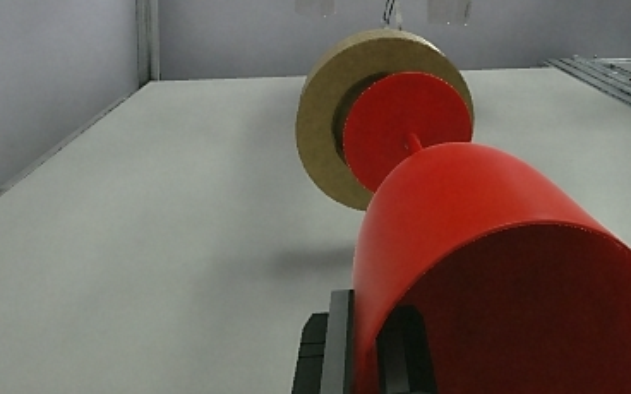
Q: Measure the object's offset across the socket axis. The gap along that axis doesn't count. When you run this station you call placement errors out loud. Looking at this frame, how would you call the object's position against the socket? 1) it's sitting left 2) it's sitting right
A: 2

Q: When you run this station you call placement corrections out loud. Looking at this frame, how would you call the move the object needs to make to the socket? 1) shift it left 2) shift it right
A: 1

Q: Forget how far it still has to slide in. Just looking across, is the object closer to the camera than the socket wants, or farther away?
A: closer

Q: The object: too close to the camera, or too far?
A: Too close
